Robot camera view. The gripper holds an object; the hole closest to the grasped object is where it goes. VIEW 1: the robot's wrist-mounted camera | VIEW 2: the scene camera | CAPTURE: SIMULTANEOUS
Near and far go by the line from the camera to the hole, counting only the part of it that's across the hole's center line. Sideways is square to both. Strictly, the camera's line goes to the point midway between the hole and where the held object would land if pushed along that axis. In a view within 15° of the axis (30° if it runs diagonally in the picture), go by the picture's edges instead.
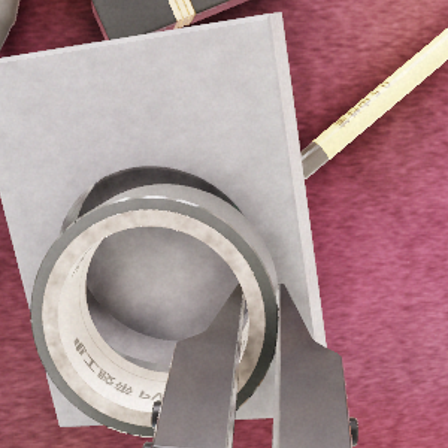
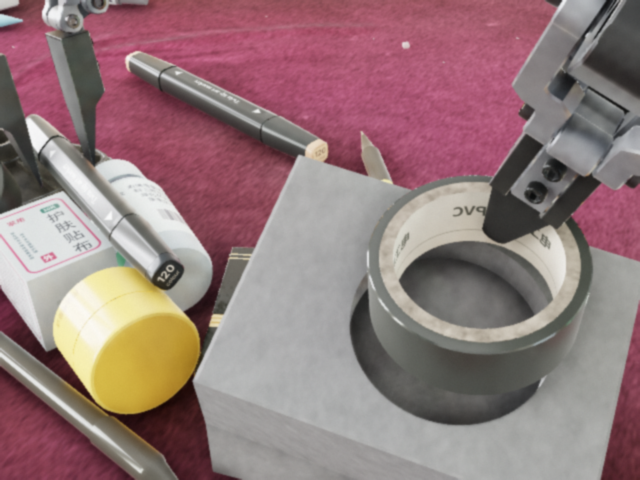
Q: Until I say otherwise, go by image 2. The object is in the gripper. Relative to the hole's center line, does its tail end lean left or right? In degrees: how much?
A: 7 degrees left

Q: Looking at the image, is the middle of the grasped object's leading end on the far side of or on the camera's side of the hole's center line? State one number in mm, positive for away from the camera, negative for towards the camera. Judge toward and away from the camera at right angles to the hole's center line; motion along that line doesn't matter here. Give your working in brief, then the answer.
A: Image 2: leading end at [473, 303], hole at [452, 325]
Image 1: leading end at [168, 292], hole at [157, 269]
Let g be the gap along the axis, d the offset away from image 2's camera, and s the offset to the right in image 2
s ≈ 3.4 mm
In image 2 it looks 7.6 mm out along the axis: 0.43 g + 0.9 d - 0.01 s = 7.6
In image 1 it looks 3.5 mm out along the axis: 0.46 g - 0.58 d + 0.67 s = 3.5
Solving: g = 8.3 mm, d = 4.5 mm
So: 4.5

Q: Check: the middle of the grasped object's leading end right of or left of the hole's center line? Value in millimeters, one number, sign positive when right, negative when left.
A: 3.4

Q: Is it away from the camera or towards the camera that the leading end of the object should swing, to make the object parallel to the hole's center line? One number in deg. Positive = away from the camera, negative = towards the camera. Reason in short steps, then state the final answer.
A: Leading end at [473, 303]
20 mm back along its center line: [478, 260]
If it were straight, that would be at [485, 269]
The difference has a component of 7.1 px away from the camera
At about 3.37 px/mm, that's 7.1 / 3.37 = 2.1 mm
Its tail end leans asin(2.1 / 20) = 6° that way, so its leading end points towards the camera
So: 6
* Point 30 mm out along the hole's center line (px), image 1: [123, 320]
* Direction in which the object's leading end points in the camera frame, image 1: [0.07, -0.13, 0.99]
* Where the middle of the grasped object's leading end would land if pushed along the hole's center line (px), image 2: [468, 316]
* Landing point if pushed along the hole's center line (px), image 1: [175, 279]
